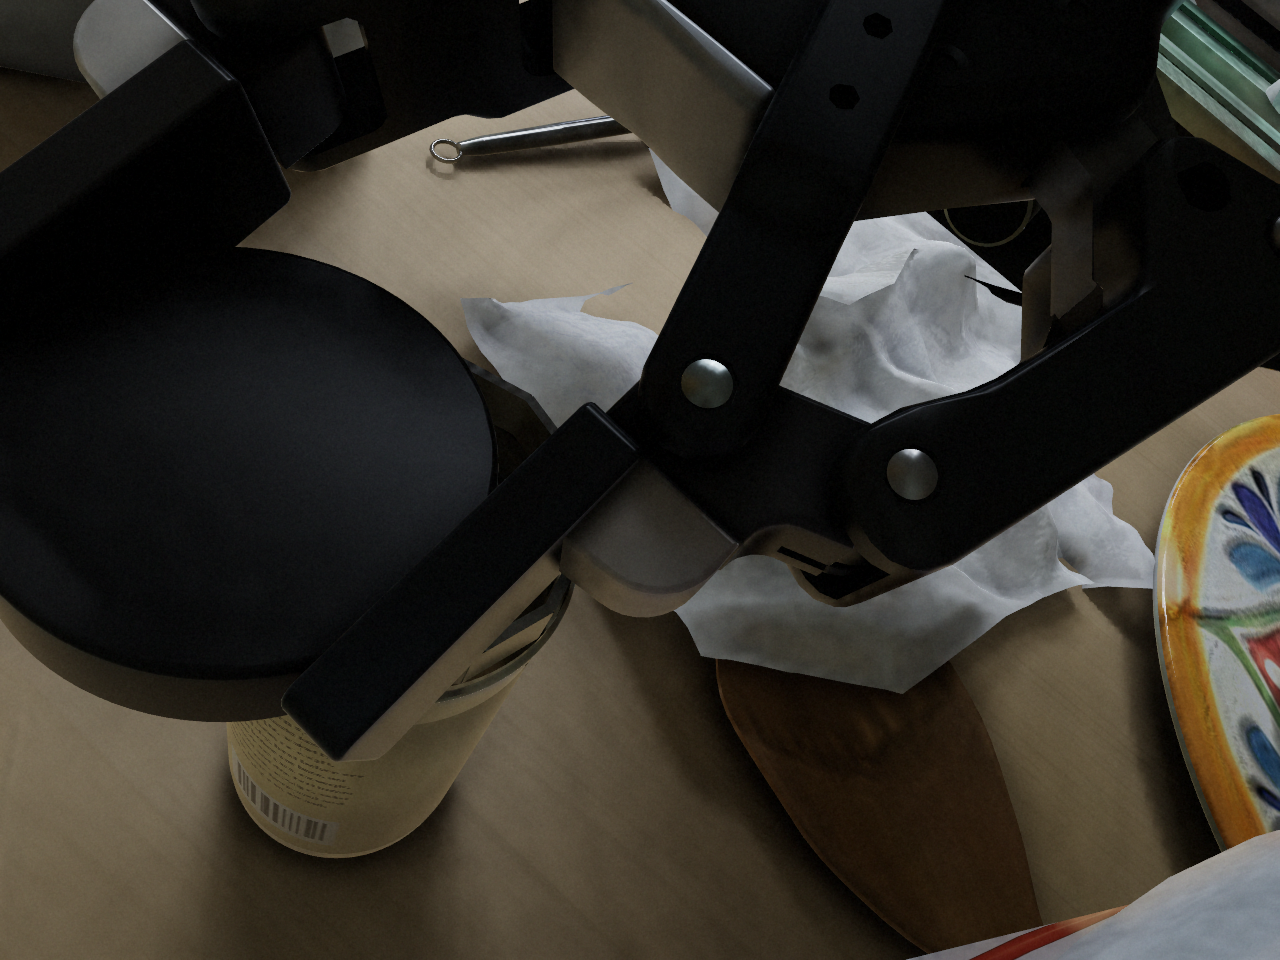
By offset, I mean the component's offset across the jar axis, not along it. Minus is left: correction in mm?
18.0 mm
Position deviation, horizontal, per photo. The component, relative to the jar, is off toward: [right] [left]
Left
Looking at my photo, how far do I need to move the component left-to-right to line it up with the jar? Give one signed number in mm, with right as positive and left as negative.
+18.0 mm
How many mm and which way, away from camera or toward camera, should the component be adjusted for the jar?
6.0 mm away from the camera.
